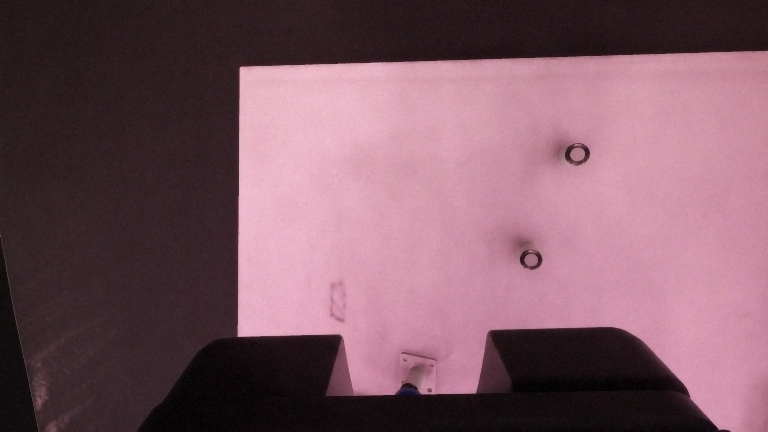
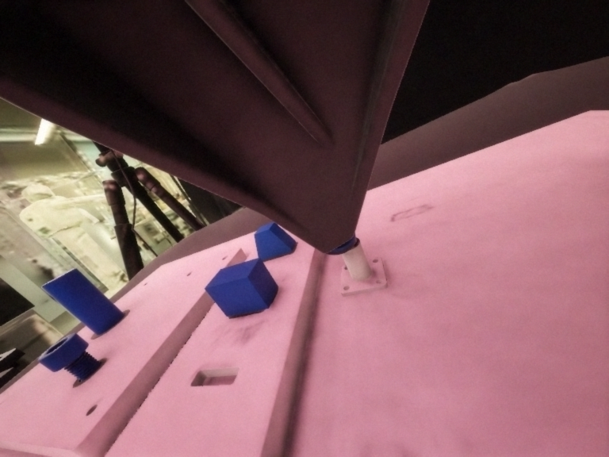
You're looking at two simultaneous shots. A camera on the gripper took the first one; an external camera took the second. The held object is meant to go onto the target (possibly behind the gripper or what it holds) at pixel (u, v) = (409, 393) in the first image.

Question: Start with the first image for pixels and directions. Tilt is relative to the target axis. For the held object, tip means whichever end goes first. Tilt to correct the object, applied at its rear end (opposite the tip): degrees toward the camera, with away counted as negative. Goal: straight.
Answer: -15°

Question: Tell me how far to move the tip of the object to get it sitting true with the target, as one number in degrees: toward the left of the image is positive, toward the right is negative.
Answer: -11°

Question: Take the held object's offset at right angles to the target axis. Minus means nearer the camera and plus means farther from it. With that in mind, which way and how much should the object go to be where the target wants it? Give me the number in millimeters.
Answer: -3.6 mm
